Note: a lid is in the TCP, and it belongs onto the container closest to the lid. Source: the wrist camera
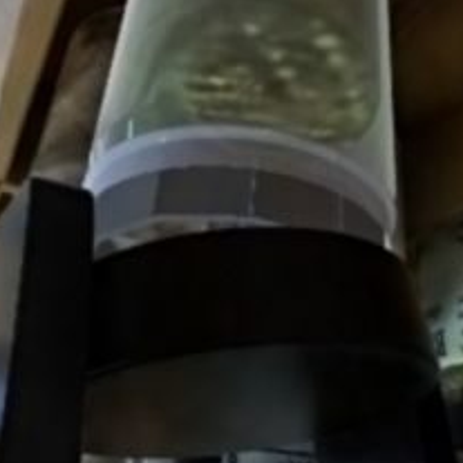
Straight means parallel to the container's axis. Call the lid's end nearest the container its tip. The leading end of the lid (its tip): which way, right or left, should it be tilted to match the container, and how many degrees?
Right, 12.1°
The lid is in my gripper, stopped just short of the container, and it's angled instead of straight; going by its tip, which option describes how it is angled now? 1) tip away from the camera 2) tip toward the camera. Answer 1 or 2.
1
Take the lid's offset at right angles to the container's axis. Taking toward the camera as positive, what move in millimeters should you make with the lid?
-4 mm
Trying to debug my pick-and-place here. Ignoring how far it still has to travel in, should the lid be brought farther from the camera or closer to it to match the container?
Farther
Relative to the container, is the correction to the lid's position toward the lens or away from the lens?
Away from the lens
